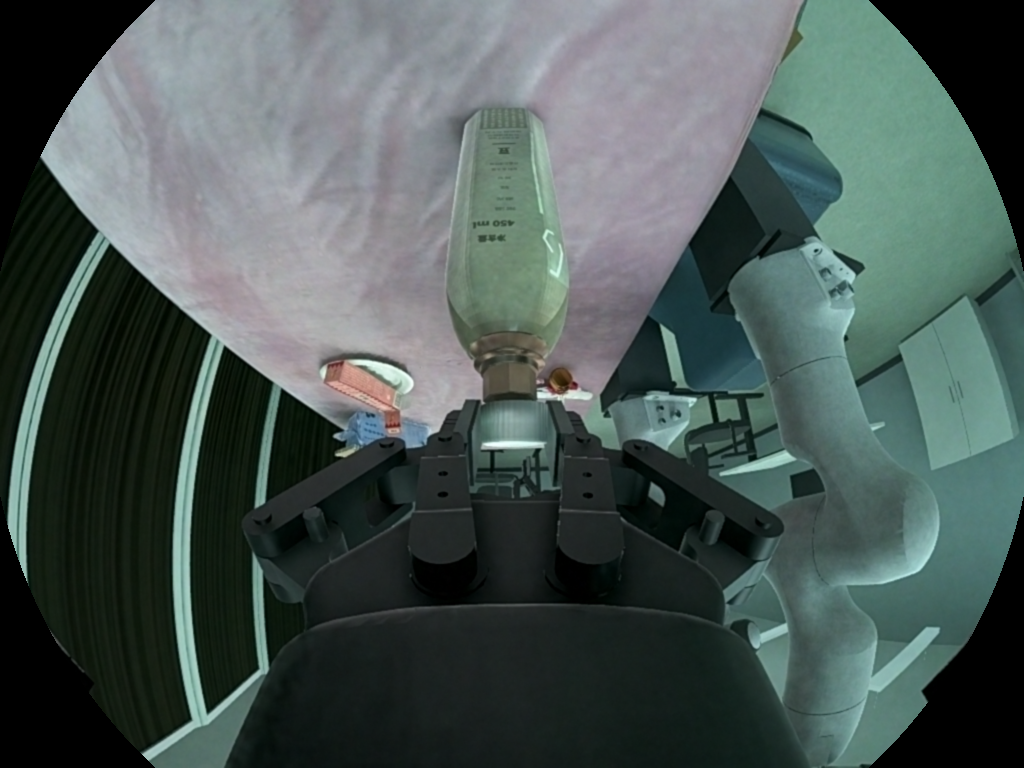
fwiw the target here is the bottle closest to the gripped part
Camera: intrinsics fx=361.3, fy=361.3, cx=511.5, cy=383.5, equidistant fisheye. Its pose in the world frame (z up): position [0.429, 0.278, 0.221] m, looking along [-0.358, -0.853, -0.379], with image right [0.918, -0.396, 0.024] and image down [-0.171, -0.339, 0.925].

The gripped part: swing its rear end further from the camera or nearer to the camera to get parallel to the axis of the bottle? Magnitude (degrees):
nearer, 8.7°

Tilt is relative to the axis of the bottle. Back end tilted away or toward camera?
away

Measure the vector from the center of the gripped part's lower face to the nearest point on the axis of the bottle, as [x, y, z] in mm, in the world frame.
[-1.6, 0.4, 0.0]

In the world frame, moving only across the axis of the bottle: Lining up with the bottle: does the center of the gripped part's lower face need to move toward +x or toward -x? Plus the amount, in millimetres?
-x, 1.6 mm

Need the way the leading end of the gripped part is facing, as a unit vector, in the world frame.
[0.07, 0.14, -0.99]

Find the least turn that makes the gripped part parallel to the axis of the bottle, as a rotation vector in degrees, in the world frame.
[-8, 4, 0]

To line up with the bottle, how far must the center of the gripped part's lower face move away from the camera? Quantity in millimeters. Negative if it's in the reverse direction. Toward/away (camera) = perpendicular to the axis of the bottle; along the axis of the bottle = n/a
0.3

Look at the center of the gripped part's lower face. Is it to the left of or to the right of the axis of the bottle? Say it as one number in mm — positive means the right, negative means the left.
1.7
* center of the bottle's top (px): [510, 400]
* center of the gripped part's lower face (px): [514, 406]
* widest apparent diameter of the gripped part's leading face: 67 px
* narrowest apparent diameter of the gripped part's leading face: 12 px
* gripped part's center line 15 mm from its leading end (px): [514, 441]
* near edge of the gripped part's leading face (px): [514, 399]
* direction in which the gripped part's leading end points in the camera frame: [-0.01, -0.97, 0.23]
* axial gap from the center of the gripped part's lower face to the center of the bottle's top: 2.6 mm
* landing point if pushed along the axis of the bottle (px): [514, 400]
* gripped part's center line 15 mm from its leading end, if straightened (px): [515, 440]
